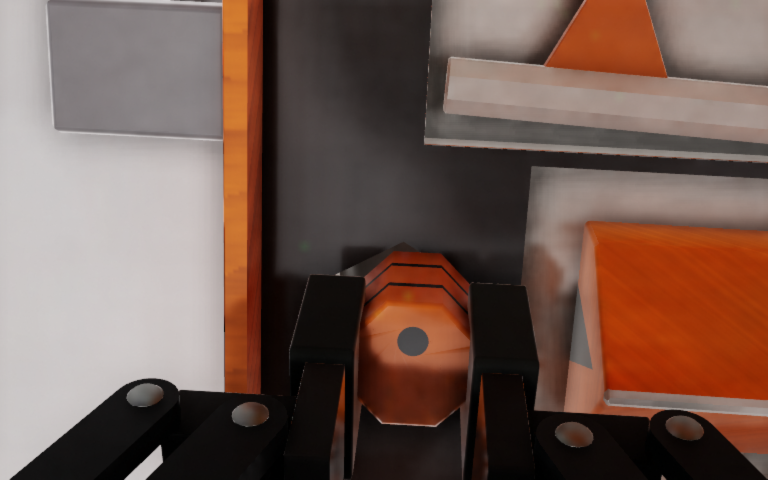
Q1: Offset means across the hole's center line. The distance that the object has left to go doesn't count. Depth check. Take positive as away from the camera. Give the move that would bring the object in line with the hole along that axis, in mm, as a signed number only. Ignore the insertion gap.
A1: +2.1

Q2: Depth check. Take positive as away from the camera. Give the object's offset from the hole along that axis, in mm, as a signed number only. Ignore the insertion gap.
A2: -2.1

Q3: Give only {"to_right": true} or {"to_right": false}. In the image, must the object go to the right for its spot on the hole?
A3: {"to_right": false}
